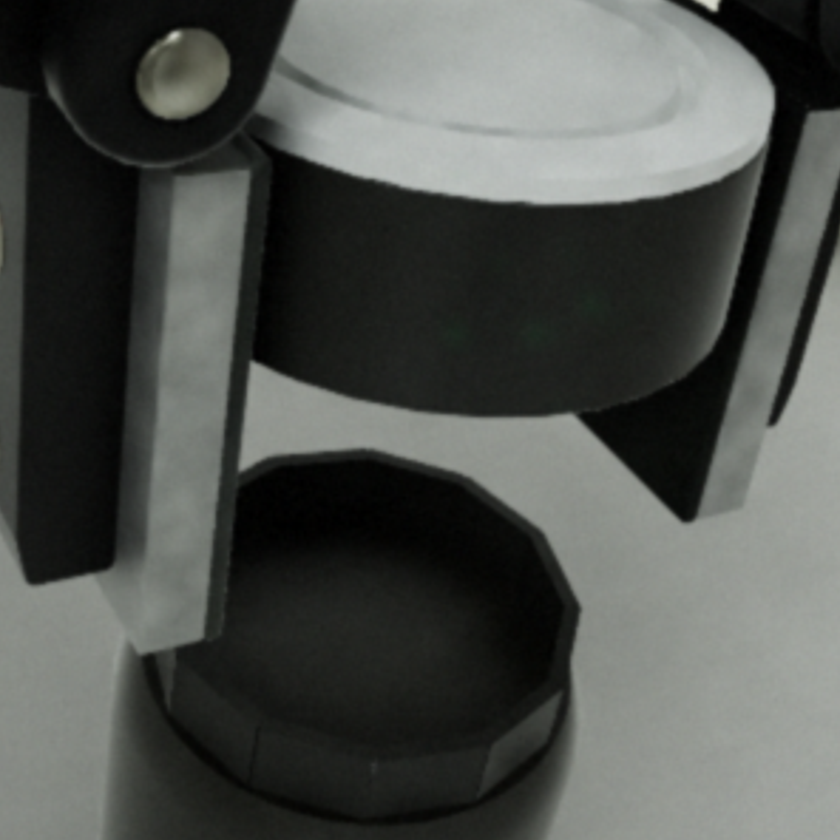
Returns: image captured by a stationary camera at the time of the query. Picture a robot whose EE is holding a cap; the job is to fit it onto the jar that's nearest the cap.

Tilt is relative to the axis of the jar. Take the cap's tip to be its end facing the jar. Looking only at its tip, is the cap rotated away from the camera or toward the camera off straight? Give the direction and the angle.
Toward the camera, 6°
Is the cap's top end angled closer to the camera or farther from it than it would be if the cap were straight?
It's angled farther from the camera.
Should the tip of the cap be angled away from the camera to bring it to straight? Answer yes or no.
yes
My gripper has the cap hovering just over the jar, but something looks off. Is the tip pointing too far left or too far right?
Too far right.
